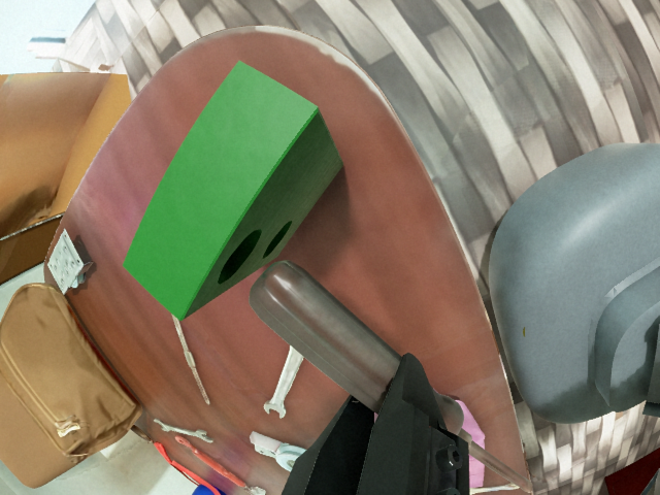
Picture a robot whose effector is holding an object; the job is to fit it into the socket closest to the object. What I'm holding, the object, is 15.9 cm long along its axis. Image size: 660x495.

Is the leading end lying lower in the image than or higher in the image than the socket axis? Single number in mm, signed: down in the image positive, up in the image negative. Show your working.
Leading end at (262, 275), socket at (240, 256)
Gap along the axis ≈ 9.4 mm
Pushed straight in, it lands at (239, 257)
Its miss has a component of 1.0 px down in the image
Scale that way ≈ 3.18 px/mm
Offset = 1.0 / 3.18 = 0.3 mm
So: 0.3
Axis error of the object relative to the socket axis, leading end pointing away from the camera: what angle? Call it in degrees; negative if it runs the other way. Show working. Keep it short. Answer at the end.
If it were straight, the object would be seen about 83° from end-on
It's seen about 83° from end-on
Its tail end leans 83 - 83 = 0°
So: 0
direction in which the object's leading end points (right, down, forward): [-0.74, -0.67, 0.03]
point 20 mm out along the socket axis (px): (290, 295)
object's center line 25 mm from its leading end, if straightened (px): (327, 323)
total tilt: 6 degrees
